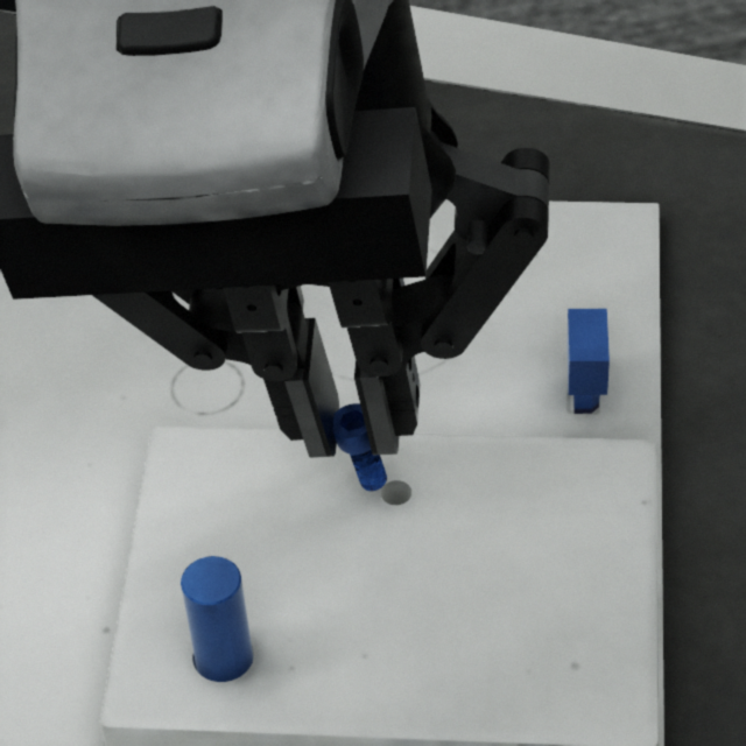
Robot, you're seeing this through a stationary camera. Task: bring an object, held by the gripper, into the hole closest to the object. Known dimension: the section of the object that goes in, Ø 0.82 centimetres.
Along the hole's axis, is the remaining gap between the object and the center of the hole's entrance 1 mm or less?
No

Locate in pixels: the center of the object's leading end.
[373, 479]

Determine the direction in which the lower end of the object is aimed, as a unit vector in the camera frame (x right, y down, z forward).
[0.21, 0.64, 0.74]

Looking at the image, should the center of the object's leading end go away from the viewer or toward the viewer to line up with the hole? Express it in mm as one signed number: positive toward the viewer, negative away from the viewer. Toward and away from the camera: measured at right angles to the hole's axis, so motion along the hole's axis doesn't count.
2

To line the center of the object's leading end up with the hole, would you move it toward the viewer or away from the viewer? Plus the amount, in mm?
2 mm toward

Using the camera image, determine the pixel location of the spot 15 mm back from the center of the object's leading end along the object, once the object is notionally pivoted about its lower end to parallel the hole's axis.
[371, 447]

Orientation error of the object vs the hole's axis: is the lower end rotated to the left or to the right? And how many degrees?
9.5 deg right

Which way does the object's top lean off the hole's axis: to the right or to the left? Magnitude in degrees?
9.5 deg left

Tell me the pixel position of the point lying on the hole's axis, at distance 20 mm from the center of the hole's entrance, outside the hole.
[393, 449]

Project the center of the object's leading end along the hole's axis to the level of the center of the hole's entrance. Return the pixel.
[374, 489]

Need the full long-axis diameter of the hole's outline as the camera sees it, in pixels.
31

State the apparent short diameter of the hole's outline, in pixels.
24

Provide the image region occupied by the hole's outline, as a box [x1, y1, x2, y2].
[380, 480, 411, 504]

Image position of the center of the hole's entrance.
[396, 492]
